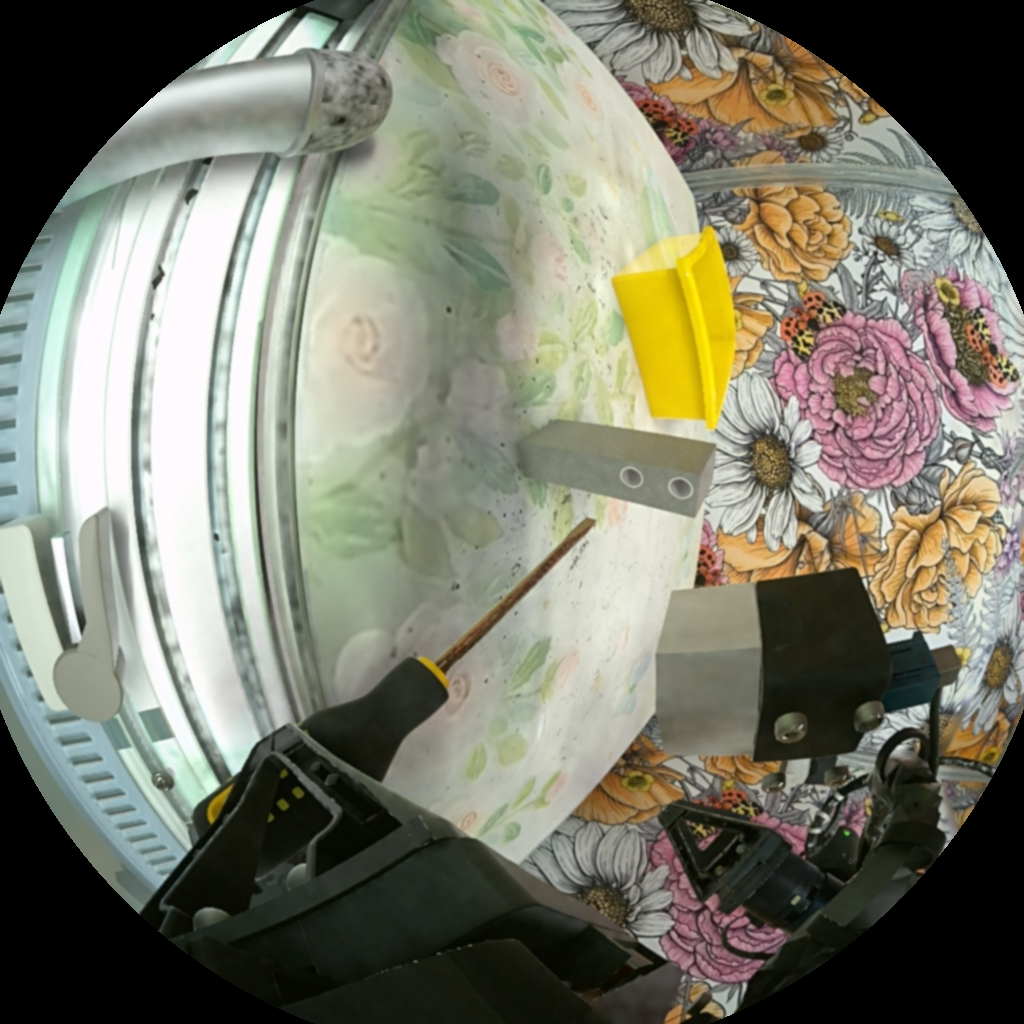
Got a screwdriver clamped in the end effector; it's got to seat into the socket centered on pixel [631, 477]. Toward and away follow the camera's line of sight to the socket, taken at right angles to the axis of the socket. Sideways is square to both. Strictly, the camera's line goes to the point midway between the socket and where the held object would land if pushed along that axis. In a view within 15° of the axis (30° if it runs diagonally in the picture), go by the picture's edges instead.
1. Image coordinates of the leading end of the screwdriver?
(591, 519)

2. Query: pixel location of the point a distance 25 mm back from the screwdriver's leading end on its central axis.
(562, 549)

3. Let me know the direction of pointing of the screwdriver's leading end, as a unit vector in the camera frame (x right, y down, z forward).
[0.62, -0.48, 0.62]

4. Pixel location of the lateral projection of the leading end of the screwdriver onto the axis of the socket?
(603, 508)

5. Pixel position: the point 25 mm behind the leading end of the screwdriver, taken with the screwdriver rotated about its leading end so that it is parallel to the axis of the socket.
(563, 549)

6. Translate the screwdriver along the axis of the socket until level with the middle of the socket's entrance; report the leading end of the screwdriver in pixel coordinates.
(620, 487)

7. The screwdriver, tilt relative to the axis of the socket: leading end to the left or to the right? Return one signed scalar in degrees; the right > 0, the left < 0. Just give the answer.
1

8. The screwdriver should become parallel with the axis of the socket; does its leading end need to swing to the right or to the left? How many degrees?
1° left

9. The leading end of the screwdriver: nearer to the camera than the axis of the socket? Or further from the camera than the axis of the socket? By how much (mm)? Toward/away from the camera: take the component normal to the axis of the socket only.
9.4 mm further

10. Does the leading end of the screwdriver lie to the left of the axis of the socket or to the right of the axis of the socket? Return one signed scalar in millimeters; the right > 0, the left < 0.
-0.5

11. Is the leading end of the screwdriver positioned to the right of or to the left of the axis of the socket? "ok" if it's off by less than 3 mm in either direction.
ok

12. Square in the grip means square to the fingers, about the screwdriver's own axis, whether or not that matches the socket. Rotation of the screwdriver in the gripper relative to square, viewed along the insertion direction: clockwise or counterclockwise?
Clockwise

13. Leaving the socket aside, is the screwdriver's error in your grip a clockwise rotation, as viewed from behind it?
Yes
